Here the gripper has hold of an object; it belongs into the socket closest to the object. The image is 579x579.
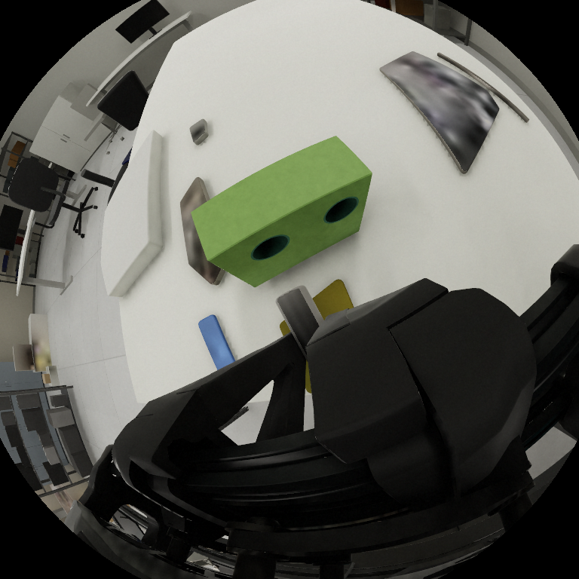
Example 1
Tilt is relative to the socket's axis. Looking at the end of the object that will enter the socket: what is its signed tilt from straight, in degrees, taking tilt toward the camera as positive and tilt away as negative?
9°
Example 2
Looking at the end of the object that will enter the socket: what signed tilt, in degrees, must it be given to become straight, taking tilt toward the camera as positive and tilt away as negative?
-9°
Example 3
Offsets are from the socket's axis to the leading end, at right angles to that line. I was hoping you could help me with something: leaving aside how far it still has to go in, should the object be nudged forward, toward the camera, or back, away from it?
back
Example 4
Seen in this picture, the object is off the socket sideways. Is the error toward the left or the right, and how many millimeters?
Toward the left, 1.9 mm
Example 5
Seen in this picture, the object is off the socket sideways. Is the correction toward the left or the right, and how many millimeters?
Toward the right, 1.9 mm
